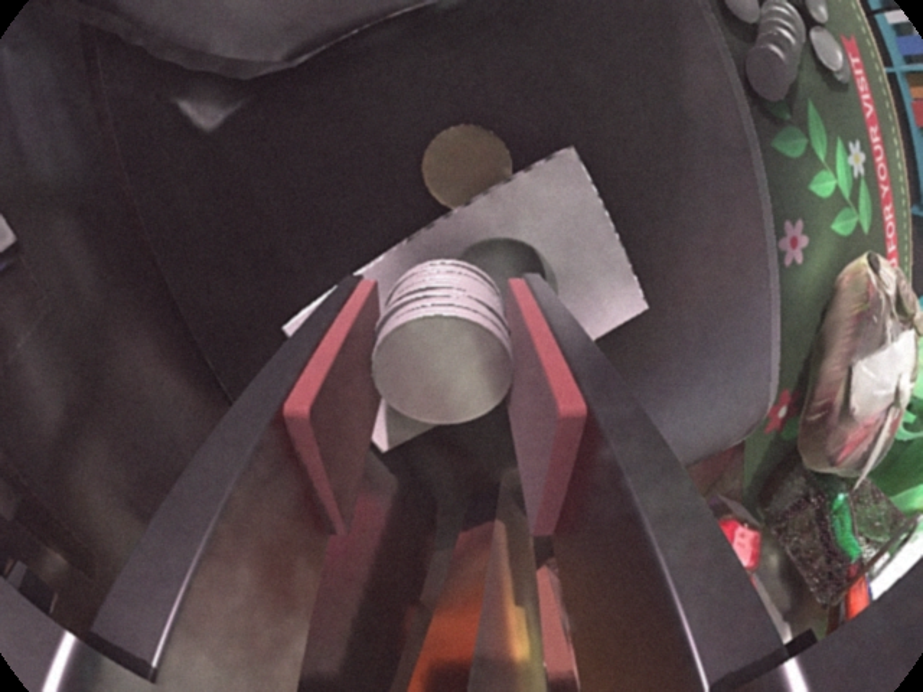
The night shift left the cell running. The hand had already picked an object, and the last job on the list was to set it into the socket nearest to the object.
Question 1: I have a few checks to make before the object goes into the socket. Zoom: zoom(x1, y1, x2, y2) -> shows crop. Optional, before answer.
zoom(190, 90, 580, 480)
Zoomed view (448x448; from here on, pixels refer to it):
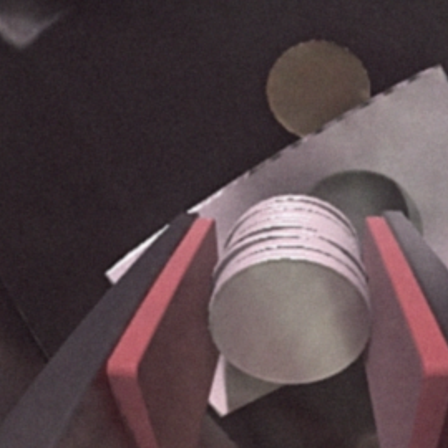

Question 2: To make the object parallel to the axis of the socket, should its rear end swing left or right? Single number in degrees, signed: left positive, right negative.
-3

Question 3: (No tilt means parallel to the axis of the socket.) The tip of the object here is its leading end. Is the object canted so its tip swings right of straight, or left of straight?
Right

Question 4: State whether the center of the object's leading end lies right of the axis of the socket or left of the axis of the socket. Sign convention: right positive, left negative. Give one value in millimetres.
-13.3

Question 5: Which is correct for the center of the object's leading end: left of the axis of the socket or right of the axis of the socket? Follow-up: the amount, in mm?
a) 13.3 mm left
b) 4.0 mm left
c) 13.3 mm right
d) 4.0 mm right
a

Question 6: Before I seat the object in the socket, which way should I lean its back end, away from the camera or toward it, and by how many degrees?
Toward the camera, by 12 degrees.
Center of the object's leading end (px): (292, 256)
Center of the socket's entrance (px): (357, 236)
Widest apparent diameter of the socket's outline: 134 px
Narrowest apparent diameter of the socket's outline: 127 px
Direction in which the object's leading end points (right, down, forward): [-0.01, -0.58, 0.82]
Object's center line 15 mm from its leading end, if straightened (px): (290, 284)
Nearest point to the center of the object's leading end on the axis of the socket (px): (361, 245)
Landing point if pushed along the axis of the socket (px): (293, 245)
